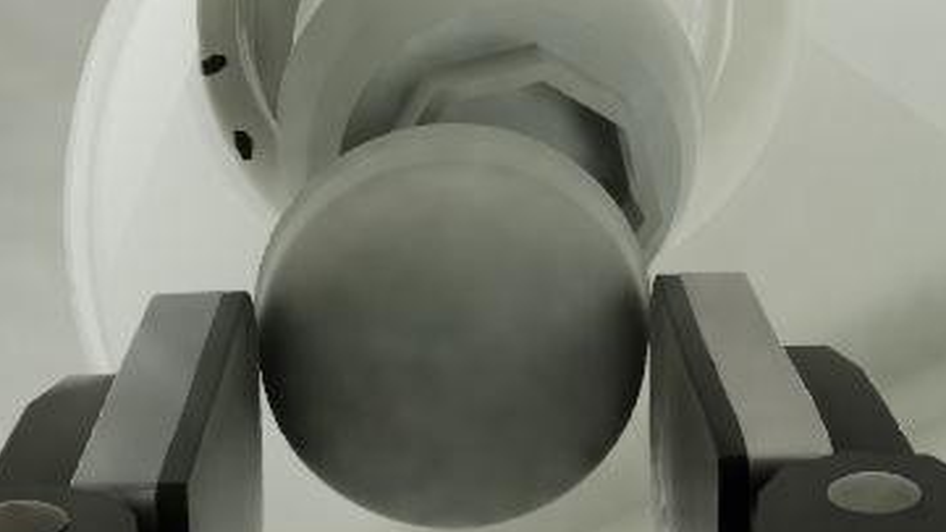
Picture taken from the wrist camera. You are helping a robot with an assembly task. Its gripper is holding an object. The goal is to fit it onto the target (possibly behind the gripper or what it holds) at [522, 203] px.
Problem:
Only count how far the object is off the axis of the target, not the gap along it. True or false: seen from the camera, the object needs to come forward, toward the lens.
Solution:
True
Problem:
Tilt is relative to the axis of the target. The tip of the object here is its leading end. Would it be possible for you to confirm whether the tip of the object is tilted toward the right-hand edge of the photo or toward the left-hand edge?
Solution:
It is tilted toward the right-hand edge.
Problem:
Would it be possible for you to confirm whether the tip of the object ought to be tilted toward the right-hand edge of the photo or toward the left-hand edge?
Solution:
It ought to be tilted toward the left-hand edge.
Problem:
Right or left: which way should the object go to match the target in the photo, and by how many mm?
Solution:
Right, 7.8 mm
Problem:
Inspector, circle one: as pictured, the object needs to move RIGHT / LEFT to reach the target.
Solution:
Right
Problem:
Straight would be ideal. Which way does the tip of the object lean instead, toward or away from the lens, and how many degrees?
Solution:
Away from the lens, 2°
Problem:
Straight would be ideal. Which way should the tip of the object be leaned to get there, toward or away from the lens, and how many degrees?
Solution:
Toward the lens, 2°
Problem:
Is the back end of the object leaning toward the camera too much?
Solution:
Yes
